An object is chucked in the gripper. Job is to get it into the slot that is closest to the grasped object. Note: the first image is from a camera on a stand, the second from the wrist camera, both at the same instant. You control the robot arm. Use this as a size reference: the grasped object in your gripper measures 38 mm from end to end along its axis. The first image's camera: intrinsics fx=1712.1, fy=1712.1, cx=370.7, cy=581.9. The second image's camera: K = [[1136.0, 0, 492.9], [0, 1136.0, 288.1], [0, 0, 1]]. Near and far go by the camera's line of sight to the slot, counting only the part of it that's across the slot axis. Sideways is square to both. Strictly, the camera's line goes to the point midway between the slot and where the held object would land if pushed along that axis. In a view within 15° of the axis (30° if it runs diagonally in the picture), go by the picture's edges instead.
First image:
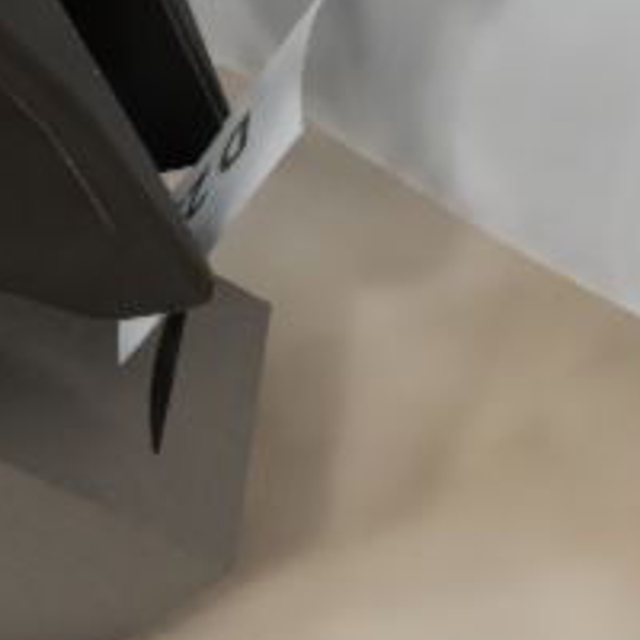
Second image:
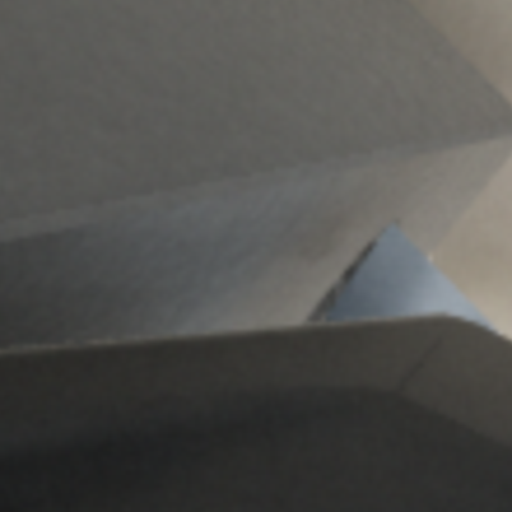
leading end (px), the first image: (124, 295)
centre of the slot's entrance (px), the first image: (163, 373)
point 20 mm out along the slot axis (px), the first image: (275, 278)
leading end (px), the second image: (302, 338)
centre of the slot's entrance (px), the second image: (306, 329)
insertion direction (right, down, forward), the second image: [-0.68, -0.71, 0.18]
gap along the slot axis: 2.5 mm
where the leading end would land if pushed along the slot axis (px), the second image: (273, 305)
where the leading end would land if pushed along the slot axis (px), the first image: (111, 307)

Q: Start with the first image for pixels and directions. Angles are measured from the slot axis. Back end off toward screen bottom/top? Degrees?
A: Toward screen top, 6°

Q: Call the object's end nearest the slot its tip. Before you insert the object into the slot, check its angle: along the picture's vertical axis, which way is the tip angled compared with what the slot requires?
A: Down

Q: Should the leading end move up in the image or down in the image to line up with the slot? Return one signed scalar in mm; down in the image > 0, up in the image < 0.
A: 8.3

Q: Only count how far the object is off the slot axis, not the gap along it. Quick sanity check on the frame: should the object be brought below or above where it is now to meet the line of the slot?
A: Below

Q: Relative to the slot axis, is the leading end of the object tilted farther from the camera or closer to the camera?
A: farther

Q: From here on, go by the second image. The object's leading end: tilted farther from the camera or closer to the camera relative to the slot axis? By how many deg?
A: farther, 6 deg

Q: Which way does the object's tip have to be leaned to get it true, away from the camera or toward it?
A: Toward

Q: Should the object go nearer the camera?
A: No
